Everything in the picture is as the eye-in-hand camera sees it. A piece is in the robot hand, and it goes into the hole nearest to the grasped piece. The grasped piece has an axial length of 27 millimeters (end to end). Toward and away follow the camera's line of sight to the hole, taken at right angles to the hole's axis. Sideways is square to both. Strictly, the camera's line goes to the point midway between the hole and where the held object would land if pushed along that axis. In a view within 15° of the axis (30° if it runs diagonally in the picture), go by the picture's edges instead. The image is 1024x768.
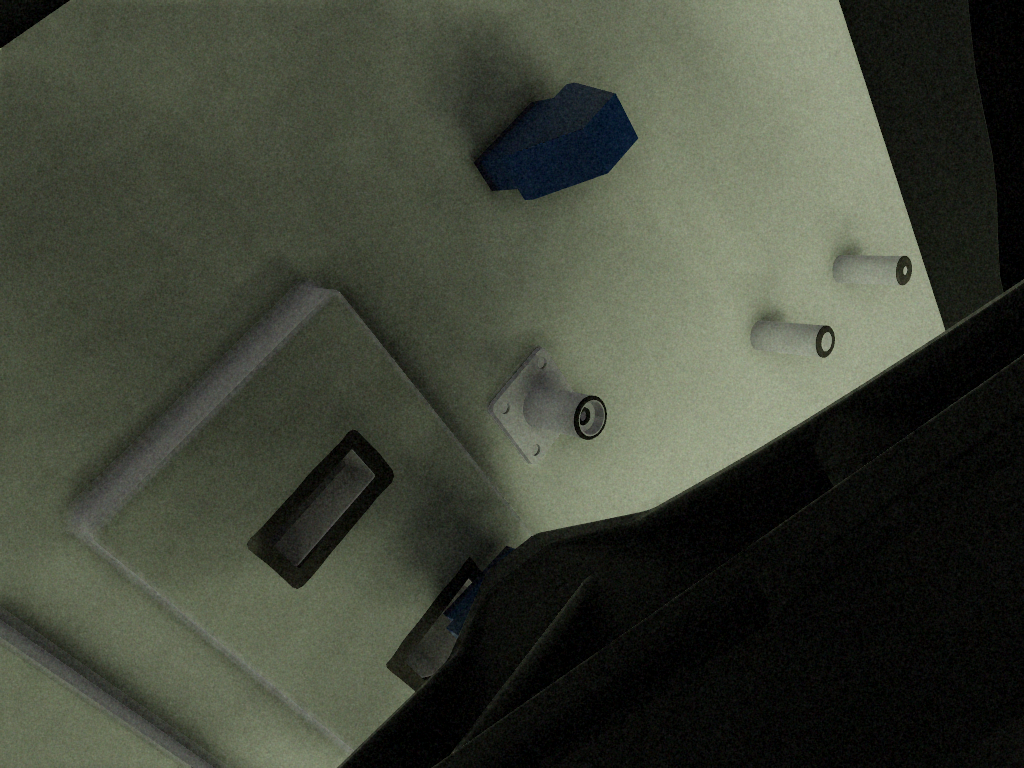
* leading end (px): [489, 594]
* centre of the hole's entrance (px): [452, 633]
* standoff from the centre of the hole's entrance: 4.5 mm
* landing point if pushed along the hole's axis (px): [474, 587]
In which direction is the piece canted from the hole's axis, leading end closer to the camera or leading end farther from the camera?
farther
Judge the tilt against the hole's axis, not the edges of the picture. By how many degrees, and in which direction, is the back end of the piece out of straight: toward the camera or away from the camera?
19°, toward the camera
